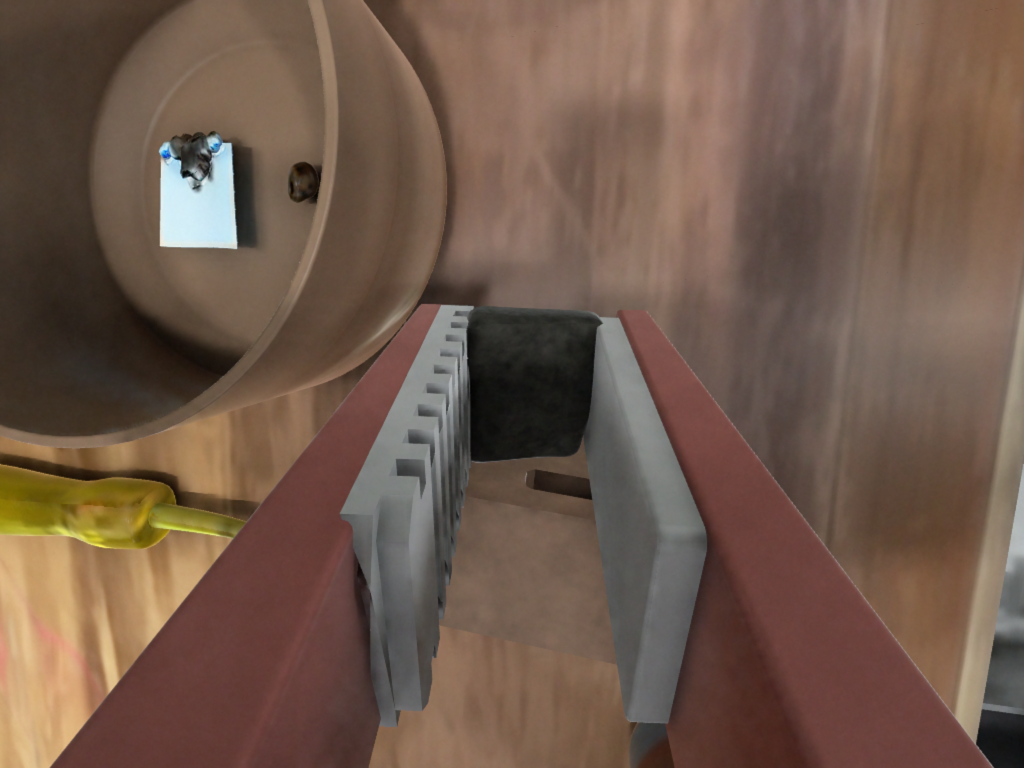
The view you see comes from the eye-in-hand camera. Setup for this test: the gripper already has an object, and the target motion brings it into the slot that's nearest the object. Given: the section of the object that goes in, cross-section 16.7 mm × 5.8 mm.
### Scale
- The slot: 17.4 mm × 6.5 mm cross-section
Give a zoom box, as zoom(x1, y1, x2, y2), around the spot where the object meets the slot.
zoom(270, 180, 790, 700)
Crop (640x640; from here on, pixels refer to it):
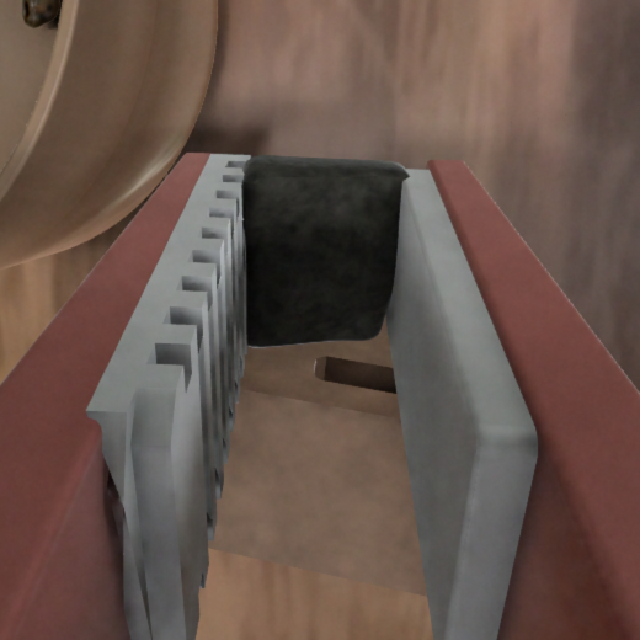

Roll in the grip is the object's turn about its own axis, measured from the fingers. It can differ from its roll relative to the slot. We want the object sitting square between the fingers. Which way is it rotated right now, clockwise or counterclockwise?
Right now it's rotated counterclockwise, by 11°.

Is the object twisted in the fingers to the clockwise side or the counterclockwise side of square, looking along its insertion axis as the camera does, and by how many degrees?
the counterclockwise side, 11 degrees

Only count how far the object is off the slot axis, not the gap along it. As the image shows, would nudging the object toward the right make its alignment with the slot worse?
No

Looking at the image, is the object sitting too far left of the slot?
Yes

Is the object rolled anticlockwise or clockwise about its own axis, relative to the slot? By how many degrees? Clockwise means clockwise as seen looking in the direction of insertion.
Anticlockwise, 20°

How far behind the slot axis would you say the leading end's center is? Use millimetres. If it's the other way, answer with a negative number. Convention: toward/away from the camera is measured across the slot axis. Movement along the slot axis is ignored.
-12.1

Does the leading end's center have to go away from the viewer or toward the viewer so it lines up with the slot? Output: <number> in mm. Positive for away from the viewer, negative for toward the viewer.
12.1

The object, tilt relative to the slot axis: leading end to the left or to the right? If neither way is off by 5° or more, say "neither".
neither

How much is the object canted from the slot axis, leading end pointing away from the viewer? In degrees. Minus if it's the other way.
11

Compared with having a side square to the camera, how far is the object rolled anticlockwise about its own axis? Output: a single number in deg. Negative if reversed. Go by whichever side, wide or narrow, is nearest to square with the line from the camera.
14
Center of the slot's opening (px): (378, 377)
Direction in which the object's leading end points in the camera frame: [-0.09, 0.85, 0.53]
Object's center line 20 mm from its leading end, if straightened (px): (330, 163)
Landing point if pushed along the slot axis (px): (300, 419)
